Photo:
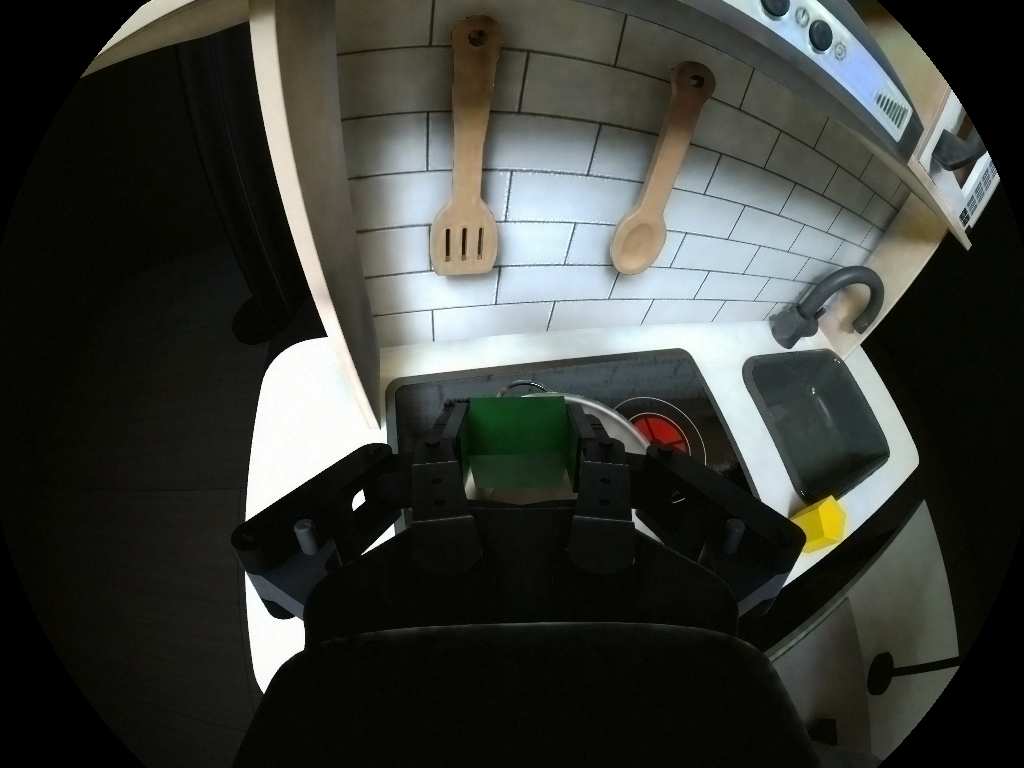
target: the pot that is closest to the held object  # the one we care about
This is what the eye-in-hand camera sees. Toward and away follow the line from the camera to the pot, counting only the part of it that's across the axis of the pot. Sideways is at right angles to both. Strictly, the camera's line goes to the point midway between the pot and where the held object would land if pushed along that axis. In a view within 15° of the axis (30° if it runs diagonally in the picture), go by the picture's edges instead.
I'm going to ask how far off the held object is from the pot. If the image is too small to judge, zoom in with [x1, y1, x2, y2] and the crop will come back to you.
[300, 250, 780, 730]
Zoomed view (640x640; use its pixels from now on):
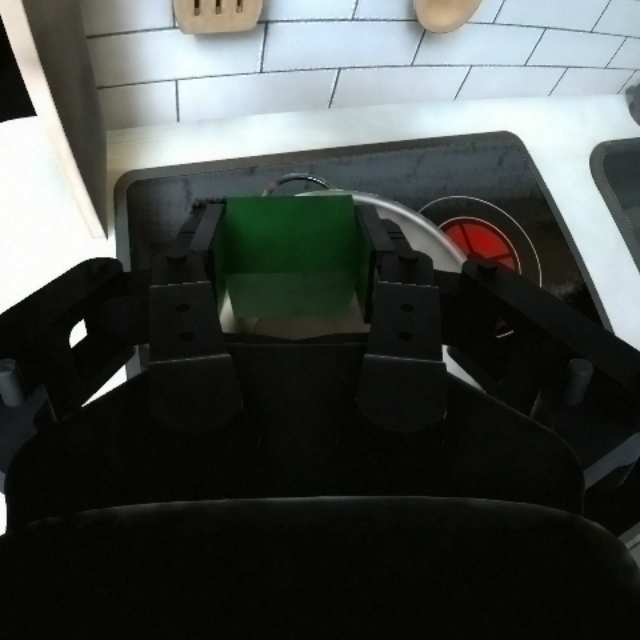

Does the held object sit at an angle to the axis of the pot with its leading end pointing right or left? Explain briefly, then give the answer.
Leading end at (289, 282)
30 mm back along its center line: (291, 242)
If it were straight, that would be at (301, 245)
The difference has a component of 10.8 px left
At about 3.28 px/mm, that's 10.8 / 3.28 = 3.3 mm
Its upper end leans asin(3.3 / 30) = 6° that way, so its leading end points right
Final answer: right

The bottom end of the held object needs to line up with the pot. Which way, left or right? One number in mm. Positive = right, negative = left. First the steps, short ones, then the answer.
Leading end at (289, 282), pot at (354, 321)
Gap along the axis ≈ 16.4 mm
Pushed straight in, it lands at (284, 298)
Its miss has a component of 72.8 px left
Scale that way ≈ 2.57 px/mm
Offset = 72.8 / 2.57 = 28.3 mm
Final answer: 28.3

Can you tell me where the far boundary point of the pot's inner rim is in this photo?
(406, 211)

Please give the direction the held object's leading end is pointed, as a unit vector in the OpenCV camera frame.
[0.00, 0.60, 0.80]

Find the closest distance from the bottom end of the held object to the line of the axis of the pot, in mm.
28.9 mm
